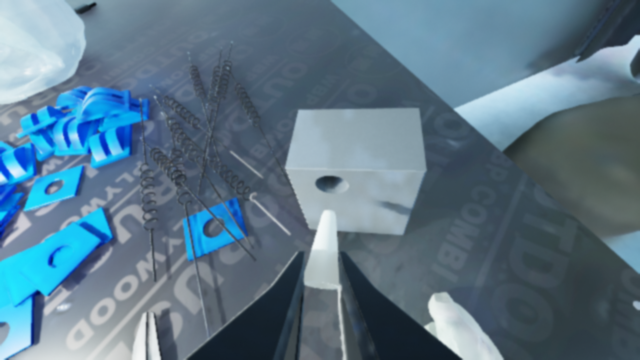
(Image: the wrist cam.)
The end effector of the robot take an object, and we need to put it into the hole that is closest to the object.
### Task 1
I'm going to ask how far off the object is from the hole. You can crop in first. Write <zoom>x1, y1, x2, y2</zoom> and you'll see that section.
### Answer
<zoom>220, 150, 410, 340</zoom>
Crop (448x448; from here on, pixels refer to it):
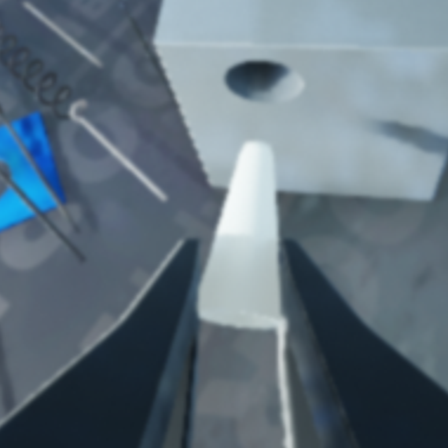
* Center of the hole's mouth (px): [263, 82]
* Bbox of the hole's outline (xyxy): [224, 60, 303, 102]
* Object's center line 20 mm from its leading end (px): [246, 243]

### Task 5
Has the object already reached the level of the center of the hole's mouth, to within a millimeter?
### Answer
No
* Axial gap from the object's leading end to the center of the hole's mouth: 12.7 mm
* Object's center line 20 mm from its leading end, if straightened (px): [247, 242]
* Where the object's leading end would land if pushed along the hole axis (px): [264, 89]

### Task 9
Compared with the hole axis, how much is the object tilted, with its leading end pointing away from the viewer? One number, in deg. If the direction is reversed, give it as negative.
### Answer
-1.7

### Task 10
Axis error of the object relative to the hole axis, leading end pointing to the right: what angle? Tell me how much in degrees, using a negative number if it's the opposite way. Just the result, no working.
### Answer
0.3

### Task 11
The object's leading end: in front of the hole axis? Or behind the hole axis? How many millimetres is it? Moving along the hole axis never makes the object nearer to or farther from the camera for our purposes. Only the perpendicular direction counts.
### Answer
2.5 mm behind

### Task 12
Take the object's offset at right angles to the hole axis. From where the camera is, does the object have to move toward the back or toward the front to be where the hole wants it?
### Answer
front
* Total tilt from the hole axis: 1.7 degrees
